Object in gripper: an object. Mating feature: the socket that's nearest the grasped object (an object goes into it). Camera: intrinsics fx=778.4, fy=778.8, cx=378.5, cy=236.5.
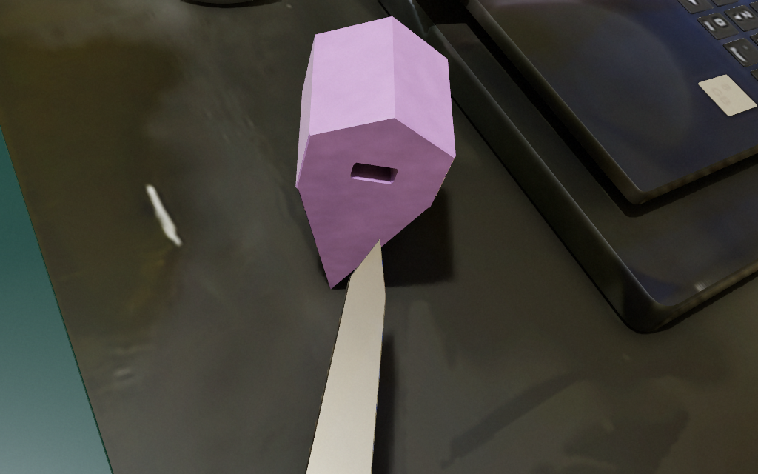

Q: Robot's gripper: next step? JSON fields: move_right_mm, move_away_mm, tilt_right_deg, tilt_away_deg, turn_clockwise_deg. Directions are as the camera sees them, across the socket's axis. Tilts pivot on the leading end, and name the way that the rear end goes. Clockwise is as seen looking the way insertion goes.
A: {"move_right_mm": -1.1, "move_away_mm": -3.7, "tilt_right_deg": 12, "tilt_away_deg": 1, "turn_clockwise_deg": 2}
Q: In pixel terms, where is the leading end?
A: (378, 240)
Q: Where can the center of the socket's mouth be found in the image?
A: (373, 173)
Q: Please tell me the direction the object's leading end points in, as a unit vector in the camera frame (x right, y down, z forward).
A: [0.20, -0.80, 0.57]
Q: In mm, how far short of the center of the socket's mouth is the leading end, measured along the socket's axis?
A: 18.5 mm
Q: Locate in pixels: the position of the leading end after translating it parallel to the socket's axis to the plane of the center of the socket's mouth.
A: (378, 182)
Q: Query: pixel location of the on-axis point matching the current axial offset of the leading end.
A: (374, 232)
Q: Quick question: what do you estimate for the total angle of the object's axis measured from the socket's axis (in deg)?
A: 12 deg
